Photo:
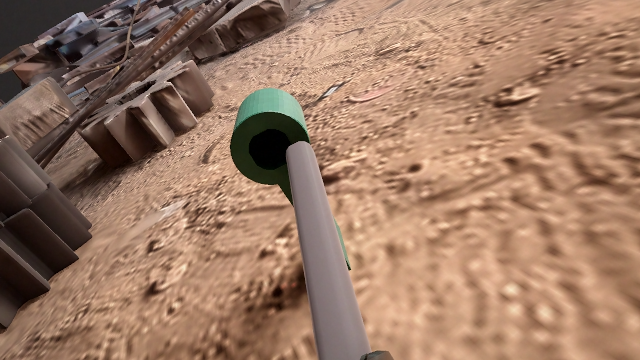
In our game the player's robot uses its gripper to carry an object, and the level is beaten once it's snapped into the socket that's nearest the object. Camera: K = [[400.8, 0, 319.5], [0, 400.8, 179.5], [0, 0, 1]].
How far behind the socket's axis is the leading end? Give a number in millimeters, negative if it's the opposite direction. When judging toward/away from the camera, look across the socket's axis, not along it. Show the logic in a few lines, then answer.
Leading end at (300, 154), socket at (270, 149)
Gap along the axis ≈ 9.2 mm
Pushed straight in, it lands at (298, 144)
Its miss has a component of 3.5 px toward the viewer
Scale that way ≈ 2.56 px/mm
Offset = 3.5 / 2.56 = 1.4 mm
Final answer: -1.4
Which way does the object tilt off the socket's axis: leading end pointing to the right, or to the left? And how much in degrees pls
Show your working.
Leading end at (300, 154)
50 mm back along its center line: (321, 252)
If it were straight, that would be at (314, 237)
The difference has a component of 7.2 px to the right
At about 4.22 px/mm, that's 7.2 / 4.22 = 1.7 mm
Its rear end leans asin(1.7 / 50) = 2° that way, so its leading end points to the left
Final answer: Left, 2°
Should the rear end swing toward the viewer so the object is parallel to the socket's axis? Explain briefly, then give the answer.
Leading end at (300, 154)
50 mm back along its center line: (321, 252)
If it were straight, that would be at (314, 237)
The difference has a component of 16.8 px away from the viewer
At about 3.46 px/mm, that's 16.8 / 3.46 = 4.9 mm
Its rear end leans asin(4.9 / 50) = 6° that way, so its leading end points toward the viewer
Final answer: Yes
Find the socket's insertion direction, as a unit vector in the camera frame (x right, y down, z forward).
[-0.11, -0.44, 0.89]
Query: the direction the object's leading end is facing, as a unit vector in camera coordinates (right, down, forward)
[-0.15, -0.53, 0.84]
